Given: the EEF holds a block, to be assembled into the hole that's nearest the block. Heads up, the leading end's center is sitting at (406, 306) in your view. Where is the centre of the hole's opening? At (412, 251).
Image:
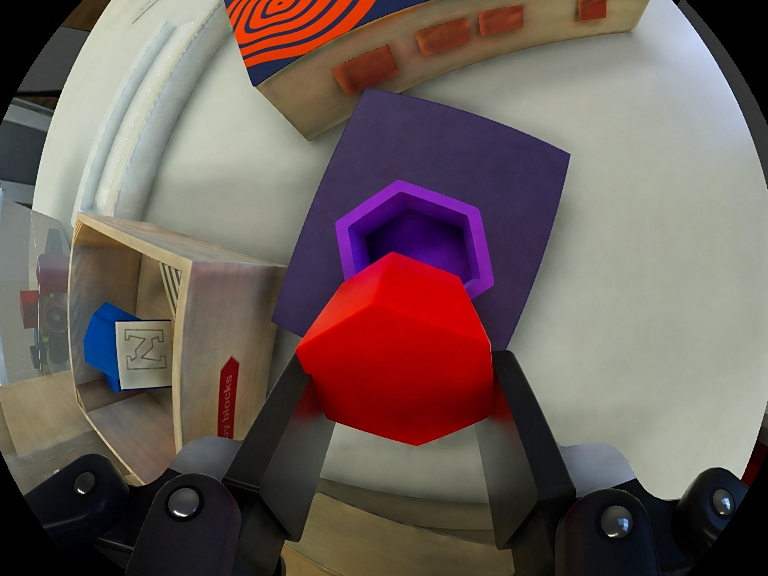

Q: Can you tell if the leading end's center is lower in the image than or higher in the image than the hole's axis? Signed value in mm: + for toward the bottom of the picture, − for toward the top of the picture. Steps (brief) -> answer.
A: Leading end at (406, 306), hole at (412, 251)
Gap along the axis ≈ 5.4 mm
Pushed straight in, it lands at (408, 304)
Its miss has a component of 53.6 px toward the bottom of the picture
Scale that way ≈ 3.07 px/mm
Offset = 53.6 / 3.07 = 17.5 mm
Answer: 17.5
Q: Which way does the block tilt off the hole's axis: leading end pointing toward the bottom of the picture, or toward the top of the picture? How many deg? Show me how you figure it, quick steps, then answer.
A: Leading end at (406, 306)
30 mm back along its center line: (402, 360)
If it were straight, that would be at (389, 319)
The difference has a component of 42.1 px toward the bottom of the picture
At about 4.62 px/mm, that's 42.1 / 4.62 = 9.1 mm
Its top leans asin(9.1 / 30) = 18° that way, so its leading end points toward the top of the picture
Answer: up, 18 degrees
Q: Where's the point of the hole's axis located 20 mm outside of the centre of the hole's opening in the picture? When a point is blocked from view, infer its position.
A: (405, 244)
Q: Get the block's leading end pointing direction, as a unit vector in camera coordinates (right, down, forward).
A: [0.10, -0.33, 0.94]
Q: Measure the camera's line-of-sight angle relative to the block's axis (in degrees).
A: 23 degrees
